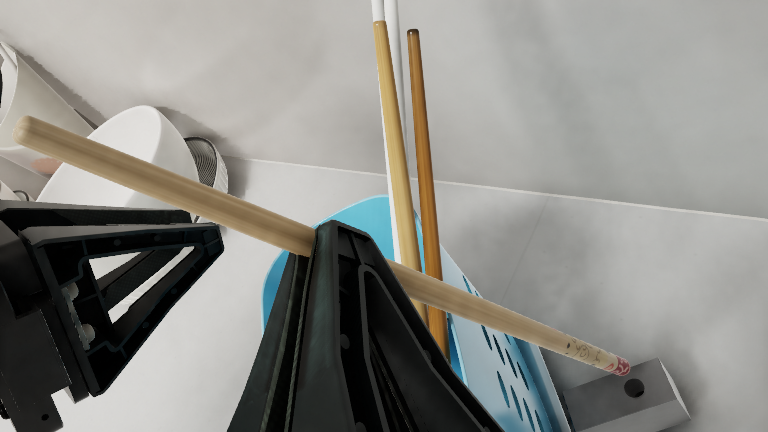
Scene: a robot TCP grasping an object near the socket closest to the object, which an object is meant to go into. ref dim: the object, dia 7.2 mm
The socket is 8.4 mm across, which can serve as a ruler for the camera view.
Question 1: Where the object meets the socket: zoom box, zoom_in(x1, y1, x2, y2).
zoom_in(570, 320, 670, 420)
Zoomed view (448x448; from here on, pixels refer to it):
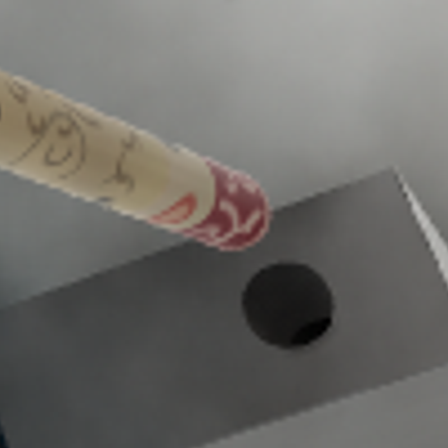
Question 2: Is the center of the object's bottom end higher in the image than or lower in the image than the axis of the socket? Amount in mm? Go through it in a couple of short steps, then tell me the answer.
Lower end at (235,212), socket at (287,304)
Gap along the axis ≈ 13.0 mm
Pushed straight in, it lands at (272,260)
Its miss has a component of 46.1 px toward the top of the picture
Scale that way ≈ 10.1 px/mm
Offset = 46.1 / 10.1 = 4.6 mm
Answer: 4.6 mm higher
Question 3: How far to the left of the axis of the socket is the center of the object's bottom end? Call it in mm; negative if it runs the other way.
0.3
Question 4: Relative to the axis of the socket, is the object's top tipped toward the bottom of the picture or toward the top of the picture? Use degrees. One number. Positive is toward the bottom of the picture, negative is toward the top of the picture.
11
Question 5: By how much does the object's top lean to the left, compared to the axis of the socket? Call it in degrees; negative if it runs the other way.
7
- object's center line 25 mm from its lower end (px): (136,173)
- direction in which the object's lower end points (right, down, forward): [0.63, 0.31, 0.71]
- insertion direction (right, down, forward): [0.54, 0.52, 0.66]
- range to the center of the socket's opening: 29.8 cm
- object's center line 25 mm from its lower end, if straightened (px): (156,111)
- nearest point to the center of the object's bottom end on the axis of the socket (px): (250,257)
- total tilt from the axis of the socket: 13°
